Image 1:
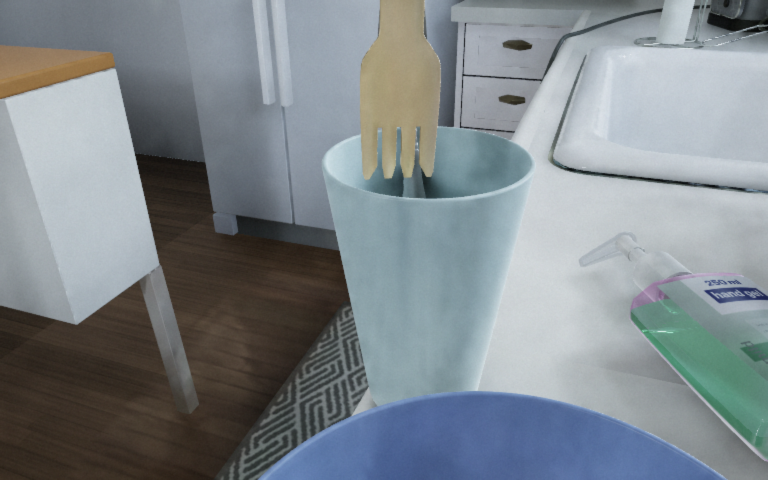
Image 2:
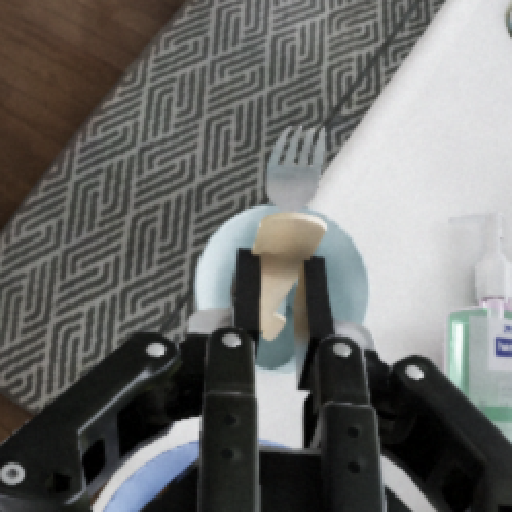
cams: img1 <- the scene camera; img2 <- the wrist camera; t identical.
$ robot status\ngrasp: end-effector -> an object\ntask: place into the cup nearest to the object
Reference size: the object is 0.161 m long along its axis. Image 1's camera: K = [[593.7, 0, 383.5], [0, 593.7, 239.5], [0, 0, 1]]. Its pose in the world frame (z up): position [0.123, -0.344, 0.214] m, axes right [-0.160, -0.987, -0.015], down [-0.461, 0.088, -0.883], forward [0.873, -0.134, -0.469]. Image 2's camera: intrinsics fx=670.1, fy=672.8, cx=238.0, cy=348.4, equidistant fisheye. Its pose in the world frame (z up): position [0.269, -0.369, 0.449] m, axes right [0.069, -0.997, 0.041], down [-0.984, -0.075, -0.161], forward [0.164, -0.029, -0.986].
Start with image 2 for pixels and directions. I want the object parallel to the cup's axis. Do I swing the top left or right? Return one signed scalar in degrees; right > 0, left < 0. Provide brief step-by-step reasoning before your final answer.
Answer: Bottom at [245, 336]
50 mm back along its center line: [255, 313]
If it were straight, that would be at [251, 314]
The difference has a component of 4.1 px right
At about 2.43 px/mm, that's 4.1 / 2.43 = 1.7 mm
Its top leans asin(1.7 / 50) = 2° that way, so its bottom points left
Final answer: -2
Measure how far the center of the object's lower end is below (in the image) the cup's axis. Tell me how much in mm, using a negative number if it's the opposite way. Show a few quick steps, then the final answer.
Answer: Bottom at [245, 336], cup at [284, 286]
Gap along the axis ≈ 2.9 mm
Pushed straight in, it lands at [245, 337]
Its miss has a component of 51.3 px down in the image
Scale that way ≈ 1.99 px/mm
Offset = 51.3 / 1.99 = 25.8 mm
Final answer: 25.8
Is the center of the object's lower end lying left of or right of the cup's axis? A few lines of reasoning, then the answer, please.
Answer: Bottom at [245, 336], cup at [284, 286]
Gap along the axis ≈ 2.9 mm
Pushed straight in, it lands at [245, 337]
Its miss has a component of 39.5 px left
Scale that way ≈ 2.02 px/mm
Offset = 39.5 / 2.02 = 19.6 mm
Final answer: left
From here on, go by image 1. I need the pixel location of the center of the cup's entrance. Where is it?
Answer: [427, 157]
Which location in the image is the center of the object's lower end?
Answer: [397, 177]
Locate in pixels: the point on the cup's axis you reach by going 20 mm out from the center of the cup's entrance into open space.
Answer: [428, 110]
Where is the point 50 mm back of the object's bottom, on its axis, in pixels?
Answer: [401, 38]
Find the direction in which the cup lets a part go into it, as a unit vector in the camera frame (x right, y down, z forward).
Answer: [0.01, 0.88, 0.47]
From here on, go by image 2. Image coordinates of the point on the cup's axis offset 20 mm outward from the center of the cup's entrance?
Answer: [288, 275]
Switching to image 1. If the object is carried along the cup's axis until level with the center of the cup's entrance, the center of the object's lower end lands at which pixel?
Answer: [397, 184]
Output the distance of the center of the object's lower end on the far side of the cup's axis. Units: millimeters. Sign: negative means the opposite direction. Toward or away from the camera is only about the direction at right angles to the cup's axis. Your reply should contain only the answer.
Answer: -30.2
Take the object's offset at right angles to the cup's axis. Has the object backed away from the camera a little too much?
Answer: No
